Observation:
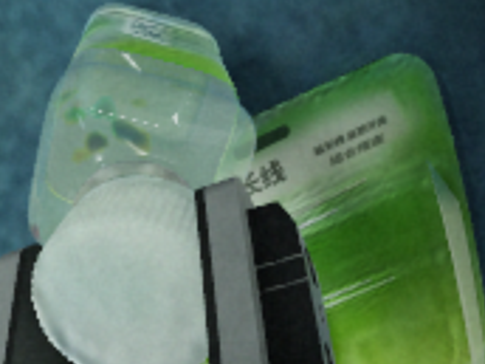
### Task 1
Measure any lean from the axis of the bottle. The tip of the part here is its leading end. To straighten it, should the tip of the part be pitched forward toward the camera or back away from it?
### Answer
The tip should be pitched forward toward the camera.
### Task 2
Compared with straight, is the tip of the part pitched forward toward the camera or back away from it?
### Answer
The tip is pitched back away from the camera.
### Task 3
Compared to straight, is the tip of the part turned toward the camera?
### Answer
No
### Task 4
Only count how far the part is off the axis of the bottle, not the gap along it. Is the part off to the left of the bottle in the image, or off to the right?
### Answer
It's off to the right.
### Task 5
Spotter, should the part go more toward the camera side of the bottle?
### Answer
No
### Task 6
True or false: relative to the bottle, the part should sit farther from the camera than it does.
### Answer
True
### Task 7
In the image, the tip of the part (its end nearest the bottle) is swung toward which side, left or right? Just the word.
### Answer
right
